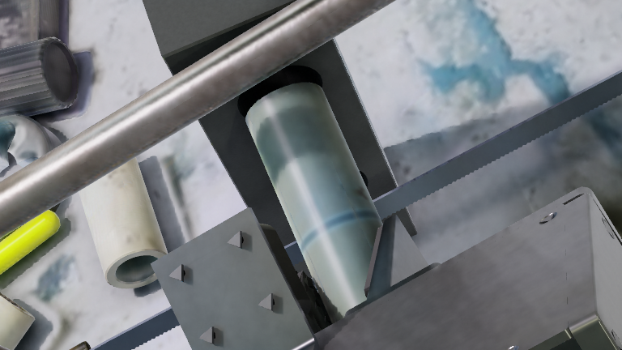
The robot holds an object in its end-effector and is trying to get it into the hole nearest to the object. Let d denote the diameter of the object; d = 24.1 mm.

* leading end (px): [283, 105]
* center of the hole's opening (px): [280, 94]
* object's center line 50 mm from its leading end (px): [348, 252]
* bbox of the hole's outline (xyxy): [237, 65, 322, 122]
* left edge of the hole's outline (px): [238, 110]
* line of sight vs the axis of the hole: 55°
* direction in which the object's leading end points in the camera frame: [-0.37, -0.84, 0.41]
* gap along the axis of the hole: 0.39 cm
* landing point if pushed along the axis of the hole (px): [280, 94]
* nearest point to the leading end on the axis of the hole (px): [284, 104]
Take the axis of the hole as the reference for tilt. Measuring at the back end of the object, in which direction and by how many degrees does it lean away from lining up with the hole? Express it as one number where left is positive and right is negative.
-2°
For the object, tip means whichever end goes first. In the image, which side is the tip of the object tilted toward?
Left
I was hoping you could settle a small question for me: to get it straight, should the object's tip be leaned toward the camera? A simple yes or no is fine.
No
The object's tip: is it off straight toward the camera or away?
Toward, by 9°.
